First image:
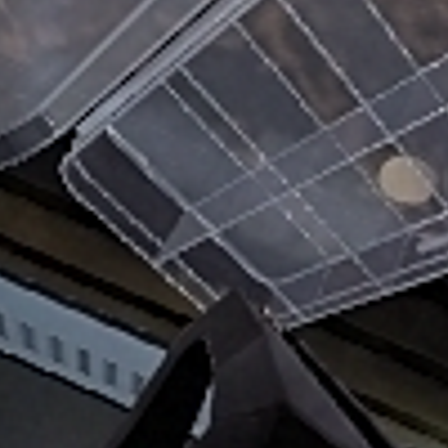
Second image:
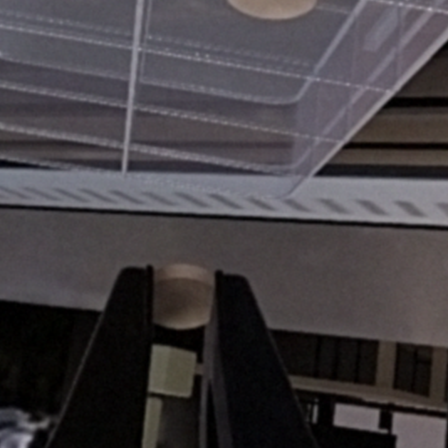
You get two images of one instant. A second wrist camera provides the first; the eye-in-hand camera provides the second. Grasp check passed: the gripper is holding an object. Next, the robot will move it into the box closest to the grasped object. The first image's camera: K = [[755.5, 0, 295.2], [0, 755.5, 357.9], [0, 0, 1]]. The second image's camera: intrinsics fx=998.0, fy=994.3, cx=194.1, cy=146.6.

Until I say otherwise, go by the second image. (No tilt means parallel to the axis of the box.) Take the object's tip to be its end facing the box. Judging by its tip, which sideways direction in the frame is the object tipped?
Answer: Left
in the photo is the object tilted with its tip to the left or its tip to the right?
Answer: left
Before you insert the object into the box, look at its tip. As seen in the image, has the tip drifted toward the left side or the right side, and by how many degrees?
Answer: The left side, 7 degrees
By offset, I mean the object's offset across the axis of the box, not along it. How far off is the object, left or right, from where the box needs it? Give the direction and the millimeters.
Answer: 4.0 mm left
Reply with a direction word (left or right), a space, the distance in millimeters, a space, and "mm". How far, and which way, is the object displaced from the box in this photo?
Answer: left 4.0 mm
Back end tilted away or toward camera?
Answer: toward
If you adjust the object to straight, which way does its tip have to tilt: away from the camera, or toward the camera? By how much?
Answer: Toward the camera, 33 degrees
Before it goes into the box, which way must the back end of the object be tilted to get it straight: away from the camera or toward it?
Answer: The back end must be tilted 33° away from the camera.
